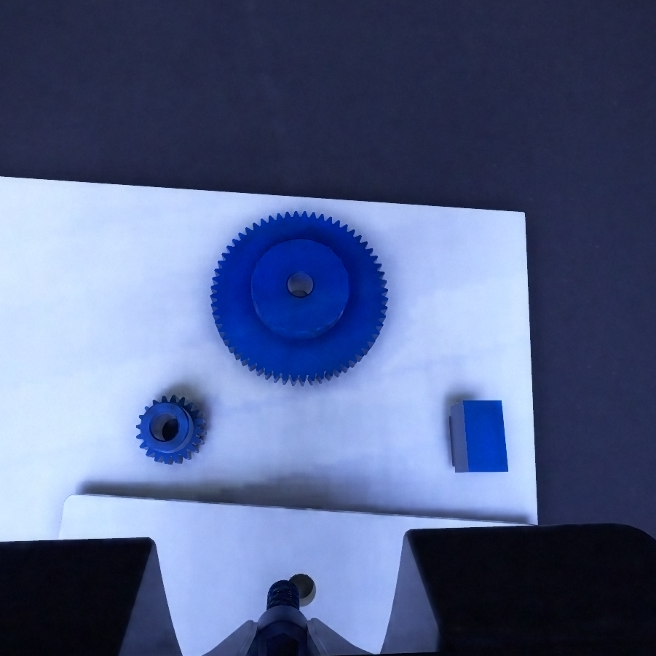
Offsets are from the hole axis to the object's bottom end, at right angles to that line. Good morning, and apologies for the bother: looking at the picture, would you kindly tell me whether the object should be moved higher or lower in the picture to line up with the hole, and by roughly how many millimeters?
Lower, by 3.2 mm
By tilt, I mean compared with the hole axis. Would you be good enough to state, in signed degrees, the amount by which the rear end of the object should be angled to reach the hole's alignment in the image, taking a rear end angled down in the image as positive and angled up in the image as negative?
-14°
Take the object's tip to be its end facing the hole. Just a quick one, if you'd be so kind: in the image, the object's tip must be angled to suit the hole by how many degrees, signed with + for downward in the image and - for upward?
+14°
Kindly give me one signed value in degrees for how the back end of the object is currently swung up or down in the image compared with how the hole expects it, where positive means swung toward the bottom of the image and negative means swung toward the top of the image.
+14°
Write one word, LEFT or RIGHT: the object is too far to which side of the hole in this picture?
LEFT
